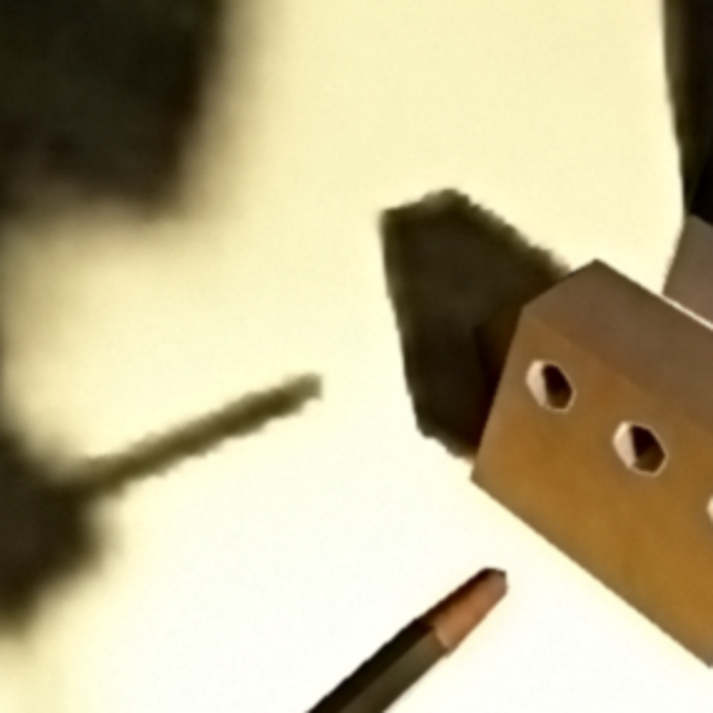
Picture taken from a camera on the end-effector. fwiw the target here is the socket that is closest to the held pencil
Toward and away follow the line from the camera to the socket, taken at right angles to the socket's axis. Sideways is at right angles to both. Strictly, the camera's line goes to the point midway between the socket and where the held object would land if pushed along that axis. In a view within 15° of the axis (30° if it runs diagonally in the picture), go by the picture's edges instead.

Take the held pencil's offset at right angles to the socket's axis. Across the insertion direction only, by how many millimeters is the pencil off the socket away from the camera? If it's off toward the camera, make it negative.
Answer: +4.1 mm
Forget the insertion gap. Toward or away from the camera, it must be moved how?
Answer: Toward the camera
